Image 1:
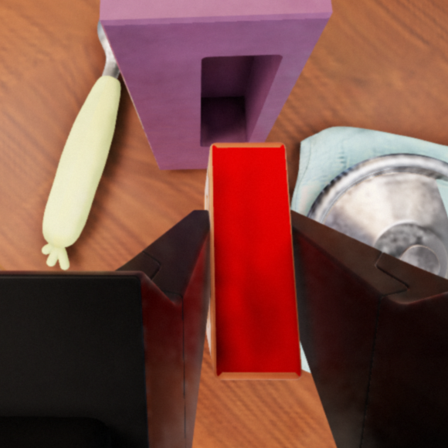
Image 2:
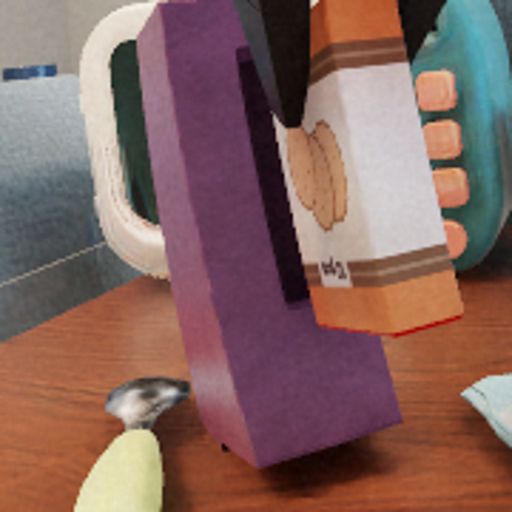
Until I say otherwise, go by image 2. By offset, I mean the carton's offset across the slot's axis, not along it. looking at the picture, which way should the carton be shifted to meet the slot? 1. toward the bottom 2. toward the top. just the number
2
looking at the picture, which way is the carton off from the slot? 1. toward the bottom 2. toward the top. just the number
1
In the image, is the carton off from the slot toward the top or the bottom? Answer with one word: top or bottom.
bottom
